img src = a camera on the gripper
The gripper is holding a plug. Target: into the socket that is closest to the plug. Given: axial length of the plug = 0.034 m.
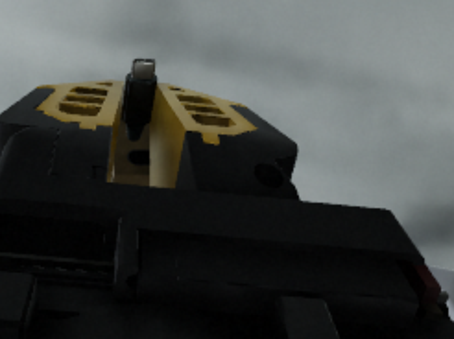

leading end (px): x=133, y=137
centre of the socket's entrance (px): x=144, y=157
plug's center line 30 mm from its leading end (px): x=143, y=70
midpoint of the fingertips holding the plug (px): x=138, y=99

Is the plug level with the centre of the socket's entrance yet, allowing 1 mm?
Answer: no
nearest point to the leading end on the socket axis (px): x=148, y=131

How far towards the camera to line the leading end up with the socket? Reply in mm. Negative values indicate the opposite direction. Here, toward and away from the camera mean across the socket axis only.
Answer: -4.1

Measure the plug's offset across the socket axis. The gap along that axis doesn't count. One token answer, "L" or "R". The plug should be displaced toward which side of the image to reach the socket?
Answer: R

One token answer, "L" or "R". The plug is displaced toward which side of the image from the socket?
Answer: L

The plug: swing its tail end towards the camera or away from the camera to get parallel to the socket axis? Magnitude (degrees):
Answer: away, 2 degrees

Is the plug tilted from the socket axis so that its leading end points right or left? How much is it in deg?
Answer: 0 degrees
